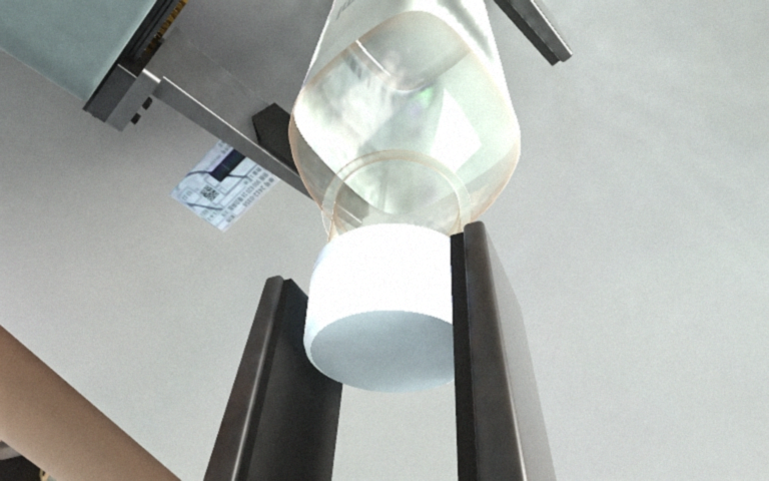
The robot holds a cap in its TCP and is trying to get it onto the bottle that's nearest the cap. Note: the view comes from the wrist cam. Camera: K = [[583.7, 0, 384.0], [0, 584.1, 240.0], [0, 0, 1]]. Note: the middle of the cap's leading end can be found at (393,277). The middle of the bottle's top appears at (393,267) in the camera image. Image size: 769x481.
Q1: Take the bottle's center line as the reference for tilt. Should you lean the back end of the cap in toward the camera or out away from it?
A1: toward

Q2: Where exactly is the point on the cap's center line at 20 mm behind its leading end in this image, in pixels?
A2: (392,353)

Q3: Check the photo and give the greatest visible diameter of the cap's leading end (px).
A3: 161 px

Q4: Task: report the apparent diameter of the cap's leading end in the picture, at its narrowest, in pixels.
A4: 98 px

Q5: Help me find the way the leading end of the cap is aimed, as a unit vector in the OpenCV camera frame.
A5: [0.03, -0.76, 0.65]

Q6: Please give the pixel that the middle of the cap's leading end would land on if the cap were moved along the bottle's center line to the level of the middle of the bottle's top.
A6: (394,267)

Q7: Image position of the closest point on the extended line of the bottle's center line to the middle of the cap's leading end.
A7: (393,277)

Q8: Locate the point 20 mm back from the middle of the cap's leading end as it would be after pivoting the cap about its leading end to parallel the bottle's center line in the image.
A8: (389,343)
